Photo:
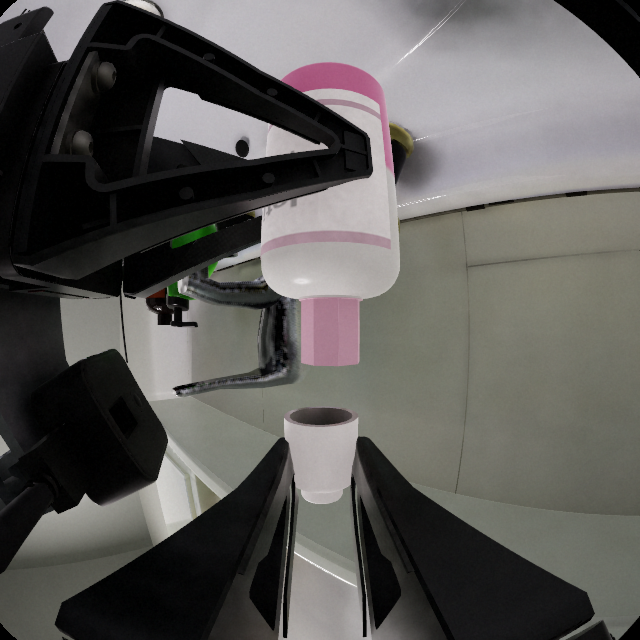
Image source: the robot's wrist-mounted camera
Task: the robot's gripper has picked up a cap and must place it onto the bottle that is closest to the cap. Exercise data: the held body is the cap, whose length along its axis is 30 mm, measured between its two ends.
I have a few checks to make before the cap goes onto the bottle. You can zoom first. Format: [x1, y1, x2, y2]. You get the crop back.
[170, 290, 410, 530]
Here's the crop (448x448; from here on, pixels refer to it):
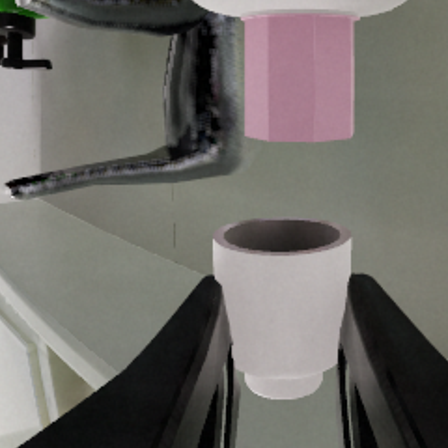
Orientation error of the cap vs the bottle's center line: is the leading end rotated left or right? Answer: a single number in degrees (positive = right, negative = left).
-0.4
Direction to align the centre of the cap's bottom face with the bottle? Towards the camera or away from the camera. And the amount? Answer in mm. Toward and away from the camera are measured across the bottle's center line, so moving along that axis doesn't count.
Hard to tell from this view: somewhere between 9.0 mm towards and 2.0 mm away. I'd look again from closer, or from another side.
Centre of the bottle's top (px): (300, 135)
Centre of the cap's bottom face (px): (281, 234)
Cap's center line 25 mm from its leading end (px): (283, 361)
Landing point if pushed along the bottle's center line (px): (281, 135)
